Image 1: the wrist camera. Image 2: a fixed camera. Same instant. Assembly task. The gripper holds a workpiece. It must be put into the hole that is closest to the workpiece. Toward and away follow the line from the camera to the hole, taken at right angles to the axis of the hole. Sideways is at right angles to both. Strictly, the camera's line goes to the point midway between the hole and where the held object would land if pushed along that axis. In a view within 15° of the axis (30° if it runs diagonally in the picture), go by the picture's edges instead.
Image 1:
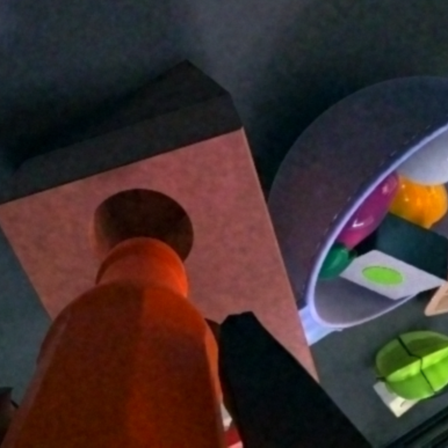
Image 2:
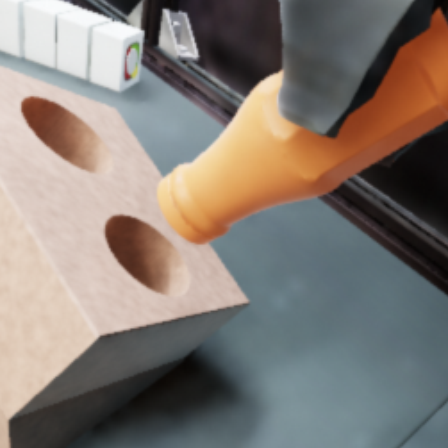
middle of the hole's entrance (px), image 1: (140, 236)
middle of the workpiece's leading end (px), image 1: (142, 276)
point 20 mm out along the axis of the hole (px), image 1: (134, 281)
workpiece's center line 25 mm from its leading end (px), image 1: (134, 330)
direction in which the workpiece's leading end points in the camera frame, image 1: [0.04, -0.18, 0.98]
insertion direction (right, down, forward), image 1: [0.05, -0.40, 0.92]
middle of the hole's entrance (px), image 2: (150, 254)
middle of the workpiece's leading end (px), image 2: (185, 211)
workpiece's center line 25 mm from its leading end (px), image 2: (258, 164)
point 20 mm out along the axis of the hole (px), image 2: (198, 208)
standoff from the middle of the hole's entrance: 16.9 mm
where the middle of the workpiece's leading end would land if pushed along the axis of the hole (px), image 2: (144, 251)
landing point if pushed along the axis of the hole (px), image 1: (147, 238)

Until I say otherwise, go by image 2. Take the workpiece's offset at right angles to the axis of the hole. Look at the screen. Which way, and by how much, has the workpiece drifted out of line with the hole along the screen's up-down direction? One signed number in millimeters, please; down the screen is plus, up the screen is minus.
-1.8 mm

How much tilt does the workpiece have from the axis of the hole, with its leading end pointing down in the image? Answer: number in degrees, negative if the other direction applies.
-8.6

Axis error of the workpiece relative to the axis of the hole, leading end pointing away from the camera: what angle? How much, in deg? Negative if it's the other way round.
9.8

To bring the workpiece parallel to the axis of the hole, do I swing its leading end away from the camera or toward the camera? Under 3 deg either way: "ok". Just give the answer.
toward
